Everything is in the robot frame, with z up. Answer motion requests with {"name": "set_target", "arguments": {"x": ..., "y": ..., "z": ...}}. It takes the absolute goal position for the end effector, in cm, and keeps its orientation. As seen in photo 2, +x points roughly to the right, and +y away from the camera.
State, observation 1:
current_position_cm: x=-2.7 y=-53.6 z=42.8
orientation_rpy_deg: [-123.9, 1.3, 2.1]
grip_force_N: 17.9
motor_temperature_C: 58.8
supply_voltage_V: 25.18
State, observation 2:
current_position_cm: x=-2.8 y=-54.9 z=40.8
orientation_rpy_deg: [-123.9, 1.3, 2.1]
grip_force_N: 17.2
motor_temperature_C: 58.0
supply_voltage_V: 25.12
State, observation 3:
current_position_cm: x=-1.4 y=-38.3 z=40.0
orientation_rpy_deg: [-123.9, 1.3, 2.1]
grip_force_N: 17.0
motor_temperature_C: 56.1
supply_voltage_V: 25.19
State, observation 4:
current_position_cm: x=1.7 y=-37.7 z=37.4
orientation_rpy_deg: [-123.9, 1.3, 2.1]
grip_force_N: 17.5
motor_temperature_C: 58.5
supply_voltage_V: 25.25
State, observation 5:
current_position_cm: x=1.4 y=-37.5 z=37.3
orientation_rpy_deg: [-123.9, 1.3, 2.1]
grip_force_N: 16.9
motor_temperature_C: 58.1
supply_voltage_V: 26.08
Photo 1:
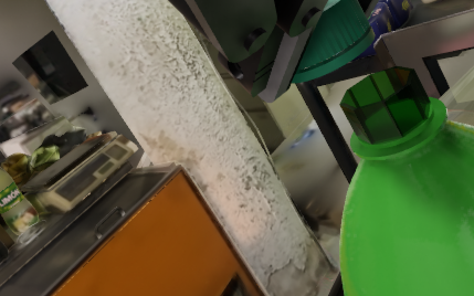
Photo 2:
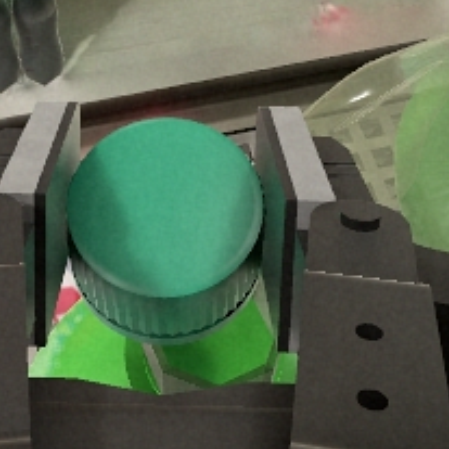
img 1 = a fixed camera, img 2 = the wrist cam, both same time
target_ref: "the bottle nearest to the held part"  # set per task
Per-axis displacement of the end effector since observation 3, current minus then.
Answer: x=2.8 y=0.8 z=-2.7
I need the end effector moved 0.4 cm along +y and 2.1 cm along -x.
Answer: {"name": "set_target", "arguments": {"x": -0.7, "y": -37.1, "z": 37.3}}
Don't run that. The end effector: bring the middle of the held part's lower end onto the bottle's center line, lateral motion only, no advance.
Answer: {"name": "set_target", "arguments": {"x": 2.3, "y": -37.8, "z": 37.3}}
